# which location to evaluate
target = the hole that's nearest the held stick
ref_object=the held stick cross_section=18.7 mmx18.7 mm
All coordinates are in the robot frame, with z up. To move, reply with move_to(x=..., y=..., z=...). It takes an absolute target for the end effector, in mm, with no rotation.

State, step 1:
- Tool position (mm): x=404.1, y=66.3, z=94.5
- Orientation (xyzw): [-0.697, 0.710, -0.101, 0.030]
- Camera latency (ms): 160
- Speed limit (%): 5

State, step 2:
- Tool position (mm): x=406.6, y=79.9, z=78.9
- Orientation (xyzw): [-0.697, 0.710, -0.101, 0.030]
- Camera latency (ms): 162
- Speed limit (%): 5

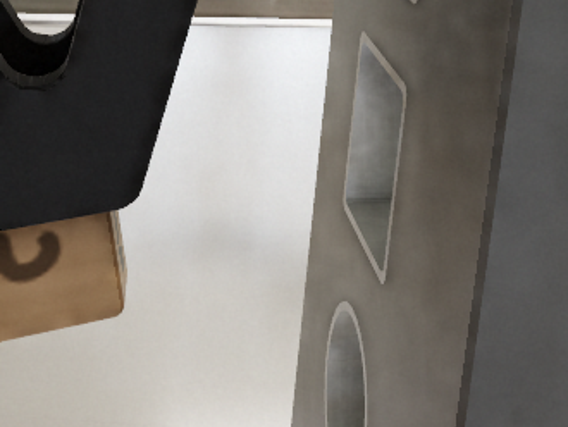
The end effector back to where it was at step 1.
move_to(x=404.1, y=66.3, z=94.5)
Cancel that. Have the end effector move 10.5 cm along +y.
move_to(x=406.6, y=184.9, z=78.9)
